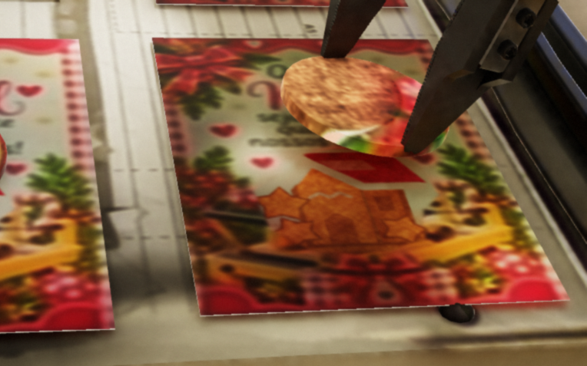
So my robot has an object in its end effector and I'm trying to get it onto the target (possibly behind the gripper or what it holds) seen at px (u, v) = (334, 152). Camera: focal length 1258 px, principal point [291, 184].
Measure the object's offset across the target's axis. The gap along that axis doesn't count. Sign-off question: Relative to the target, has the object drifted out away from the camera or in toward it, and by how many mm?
Out away from the camera, 8 mm

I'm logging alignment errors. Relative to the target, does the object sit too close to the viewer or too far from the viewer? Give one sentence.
It sits too far from the viewer.

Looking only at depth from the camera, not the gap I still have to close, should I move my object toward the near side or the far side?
Toward the near side.

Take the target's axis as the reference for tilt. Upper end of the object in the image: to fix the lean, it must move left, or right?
left

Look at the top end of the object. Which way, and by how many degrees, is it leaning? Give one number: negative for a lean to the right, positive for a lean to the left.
-7°

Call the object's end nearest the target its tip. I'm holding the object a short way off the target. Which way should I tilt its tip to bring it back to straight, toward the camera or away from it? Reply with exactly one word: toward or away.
away

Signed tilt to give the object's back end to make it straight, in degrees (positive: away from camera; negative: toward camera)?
-3°

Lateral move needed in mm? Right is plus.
-7 mm

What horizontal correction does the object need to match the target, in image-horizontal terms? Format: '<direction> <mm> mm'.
left 7 mm
